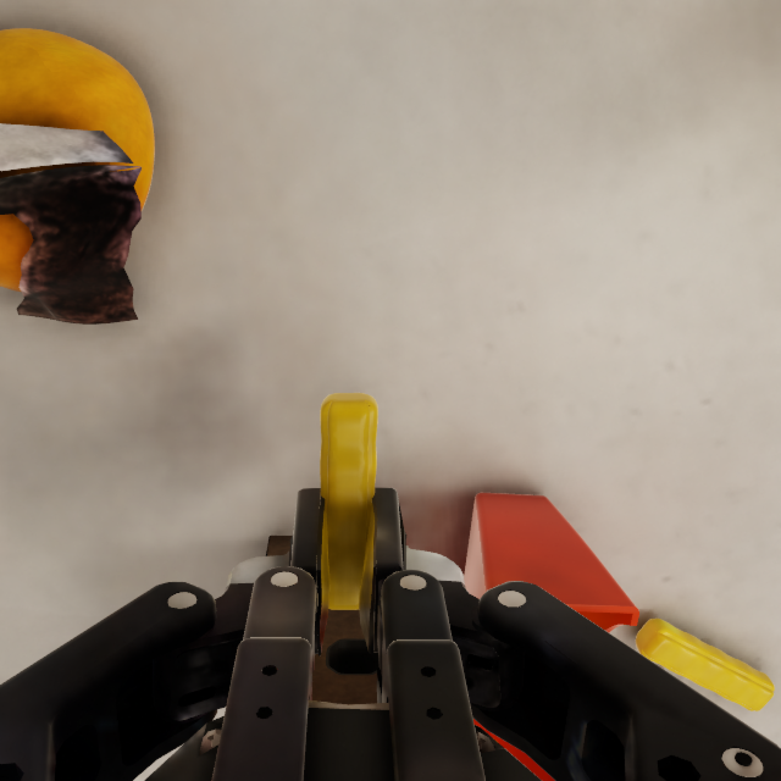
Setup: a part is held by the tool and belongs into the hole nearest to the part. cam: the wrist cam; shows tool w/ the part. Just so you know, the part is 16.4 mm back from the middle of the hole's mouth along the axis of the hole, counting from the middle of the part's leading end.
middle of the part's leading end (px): (345, 601)
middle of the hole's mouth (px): (355, 656)
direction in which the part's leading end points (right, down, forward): [-0.03, 0.96, 0.28]
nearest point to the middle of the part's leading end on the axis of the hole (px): (357, 602)
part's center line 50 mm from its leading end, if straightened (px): (351, 416)
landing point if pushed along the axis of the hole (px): (343, 655)
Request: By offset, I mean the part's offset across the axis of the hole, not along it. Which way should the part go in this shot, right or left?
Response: It should go right.
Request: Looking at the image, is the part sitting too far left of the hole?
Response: Yes
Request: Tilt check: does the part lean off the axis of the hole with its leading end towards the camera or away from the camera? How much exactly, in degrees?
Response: towards, 6°
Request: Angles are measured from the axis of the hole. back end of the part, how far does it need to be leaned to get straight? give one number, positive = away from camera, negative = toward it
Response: -6°
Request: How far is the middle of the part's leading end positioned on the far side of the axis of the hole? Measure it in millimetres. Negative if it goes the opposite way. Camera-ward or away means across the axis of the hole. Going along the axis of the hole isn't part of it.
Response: 0
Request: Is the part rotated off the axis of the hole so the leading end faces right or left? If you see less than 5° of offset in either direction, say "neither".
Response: neither
